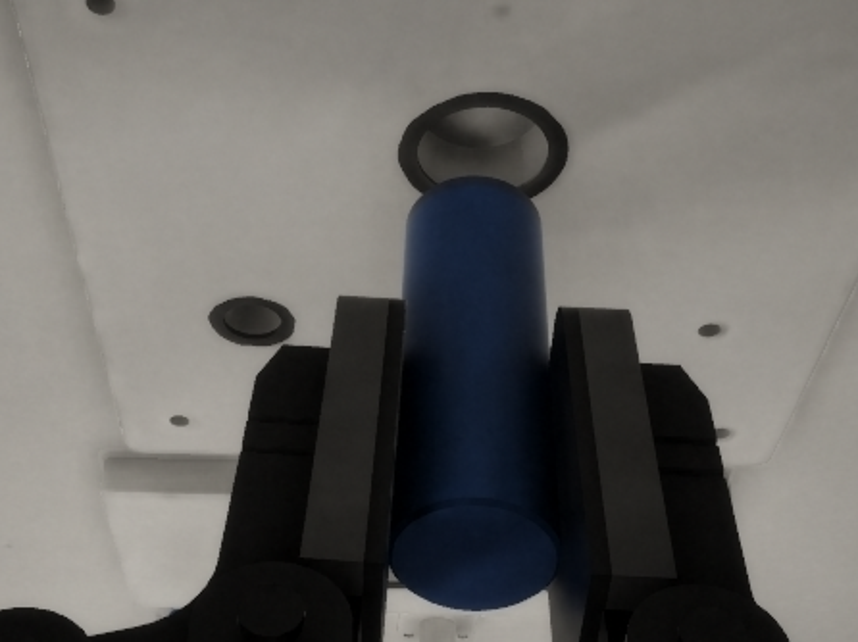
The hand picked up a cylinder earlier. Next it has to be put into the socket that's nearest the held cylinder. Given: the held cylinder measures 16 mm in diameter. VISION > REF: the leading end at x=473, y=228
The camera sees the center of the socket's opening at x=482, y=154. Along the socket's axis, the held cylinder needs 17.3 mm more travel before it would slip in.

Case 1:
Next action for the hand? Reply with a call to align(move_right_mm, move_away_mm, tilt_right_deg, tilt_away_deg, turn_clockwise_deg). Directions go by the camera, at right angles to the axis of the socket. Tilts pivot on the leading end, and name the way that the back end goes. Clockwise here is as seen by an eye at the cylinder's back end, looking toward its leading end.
align(1.4, 5.8, 1, 13, 0)
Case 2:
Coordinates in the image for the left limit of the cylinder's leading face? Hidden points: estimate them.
x=405, y=231
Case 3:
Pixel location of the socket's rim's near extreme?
x=481, y=106
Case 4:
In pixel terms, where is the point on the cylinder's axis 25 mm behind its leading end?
x=473, y=373
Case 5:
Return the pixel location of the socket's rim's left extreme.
x=416, y=156
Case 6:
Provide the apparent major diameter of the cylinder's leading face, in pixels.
136
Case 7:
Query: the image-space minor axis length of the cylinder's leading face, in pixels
108
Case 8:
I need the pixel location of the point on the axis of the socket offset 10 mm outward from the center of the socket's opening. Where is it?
x=484, y=213
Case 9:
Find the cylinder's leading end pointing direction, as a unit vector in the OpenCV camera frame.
[0.06, -0.67, 0.74]
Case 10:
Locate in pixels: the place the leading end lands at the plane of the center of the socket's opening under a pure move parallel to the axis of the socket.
x=470, y=122
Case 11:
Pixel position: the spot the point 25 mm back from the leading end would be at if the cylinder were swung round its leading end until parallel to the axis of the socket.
x=478, y=407
